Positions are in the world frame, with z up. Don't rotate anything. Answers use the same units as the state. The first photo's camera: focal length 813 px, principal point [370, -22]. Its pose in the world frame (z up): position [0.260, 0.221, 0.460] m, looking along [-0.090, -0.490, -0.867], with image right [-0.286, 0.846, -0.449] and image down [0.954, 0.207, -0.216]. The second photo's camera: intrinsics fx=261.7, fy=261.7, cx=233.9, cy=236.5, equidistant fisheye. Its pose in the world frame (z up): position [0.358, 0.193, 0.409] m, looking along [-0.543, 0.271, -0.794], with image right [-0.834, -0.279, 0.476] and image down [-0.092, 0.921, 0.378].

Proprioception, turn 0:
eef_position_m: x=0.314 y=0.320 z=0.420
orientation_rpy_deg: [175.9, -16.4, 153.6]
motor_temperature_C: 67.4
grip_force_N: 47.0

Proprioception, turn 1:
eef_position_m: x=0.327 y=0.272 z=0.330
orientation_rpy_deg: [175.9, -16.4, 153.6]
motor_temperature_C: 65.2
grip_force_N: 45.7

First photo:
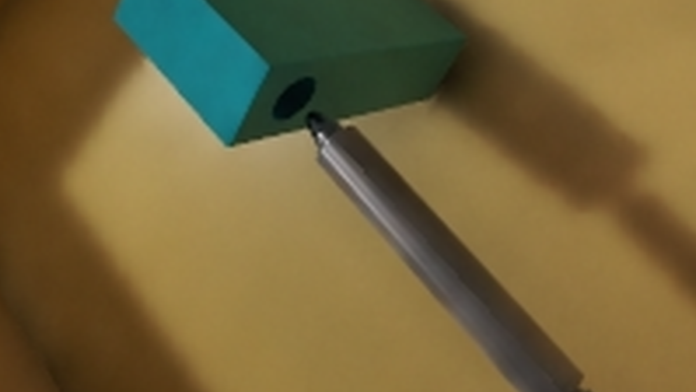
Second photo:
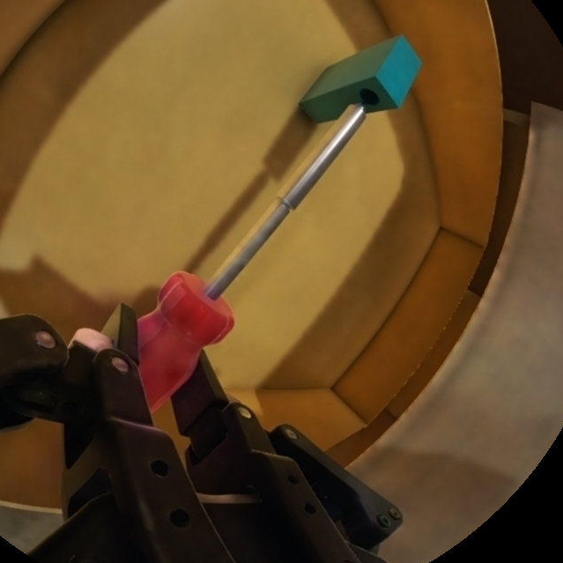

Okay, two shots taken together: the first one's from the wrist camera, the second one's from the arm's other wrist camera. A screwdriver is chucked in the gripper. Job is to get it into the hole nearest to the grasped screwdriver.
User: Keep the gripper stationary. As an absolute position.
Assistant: x=0.327 y=0.272 z=0.330

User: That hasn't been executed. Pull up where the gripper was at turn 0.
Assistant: x=0.314 y=0.320 z=0.420
